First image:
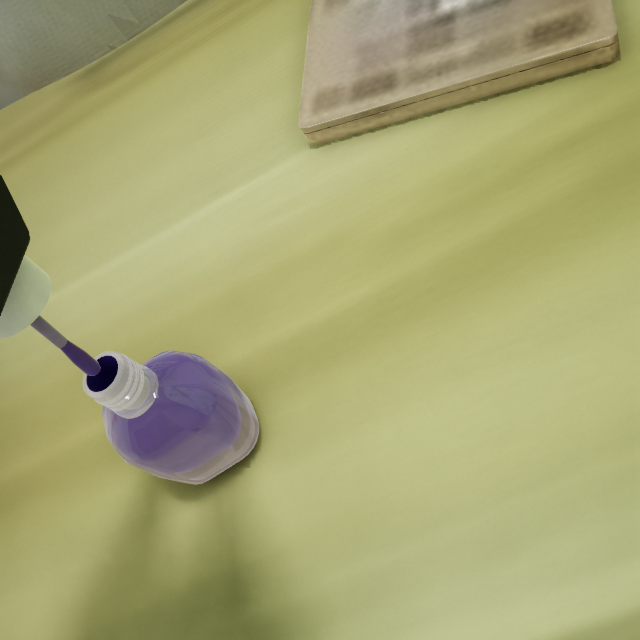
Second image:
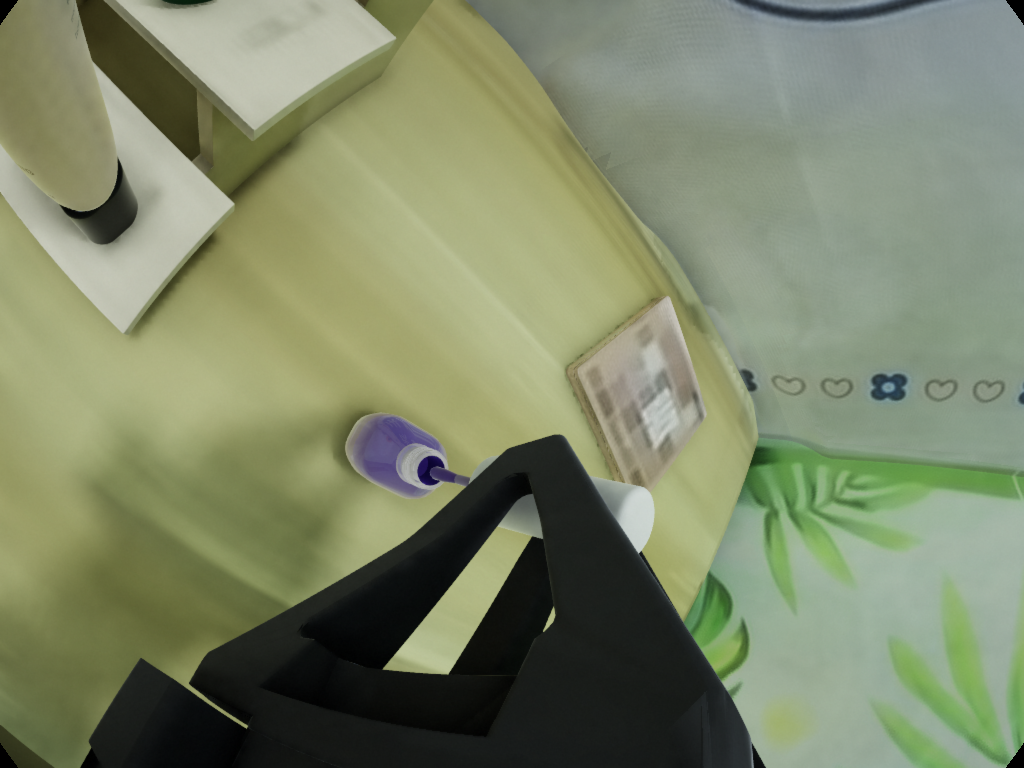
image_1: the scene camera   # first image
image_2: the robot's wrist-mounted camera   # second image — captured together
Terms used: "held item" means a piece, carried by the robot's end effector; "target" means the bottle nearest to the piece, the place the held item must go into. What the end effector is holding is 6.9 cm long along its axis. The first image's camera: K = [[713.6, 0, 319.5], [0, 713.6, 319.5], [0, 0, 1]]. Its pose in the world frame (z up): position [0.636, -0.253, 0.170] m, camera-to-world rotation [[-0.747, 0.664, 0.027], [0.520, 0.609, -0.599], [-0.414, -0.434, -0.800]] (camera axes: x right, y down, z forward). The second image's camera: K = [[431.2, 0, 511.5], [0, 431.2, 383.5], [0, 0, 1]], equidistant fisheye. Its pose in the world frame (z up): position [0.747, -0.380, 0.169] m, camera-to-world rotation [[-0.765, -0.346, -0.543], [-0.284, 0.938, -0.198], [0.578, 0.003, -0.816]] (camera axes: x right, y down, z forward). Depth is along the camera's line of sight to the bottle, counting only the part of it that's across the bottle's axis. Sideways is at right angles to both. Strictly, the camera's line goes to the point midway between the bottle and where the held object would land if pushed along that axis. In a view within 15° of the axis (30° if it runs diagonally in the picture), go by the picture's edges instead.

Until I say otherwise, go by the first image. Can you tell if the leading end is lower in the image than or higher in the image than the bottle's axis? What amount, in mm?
0.2 mm lower
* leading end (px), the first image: (95, 370)
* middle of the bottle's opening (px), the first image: (101, 373)
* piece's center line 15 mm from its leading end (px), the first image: (54, 336)
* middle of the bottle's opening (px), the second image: (431, 470)
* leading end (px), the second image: (433, 472)
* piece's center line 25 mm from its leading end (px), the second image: (487, 487)
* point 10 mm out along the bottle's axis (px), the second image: (446, 477)
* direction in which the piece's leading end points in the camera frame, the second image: [-0.68, 0.00, 0.73]
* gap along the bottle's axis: 2.1 mm
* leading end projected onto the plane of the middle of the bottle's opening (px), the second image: (430, 470)
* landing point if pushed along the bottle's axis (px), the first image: (101, 374)
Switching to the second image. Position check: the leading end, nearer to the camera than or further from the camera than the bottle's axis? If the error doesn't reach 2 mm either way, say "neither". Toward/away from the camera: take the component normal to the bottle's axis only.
neither
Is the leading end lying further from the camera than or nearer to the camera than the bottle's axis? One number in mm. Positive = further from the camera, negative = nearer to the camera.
-0.2
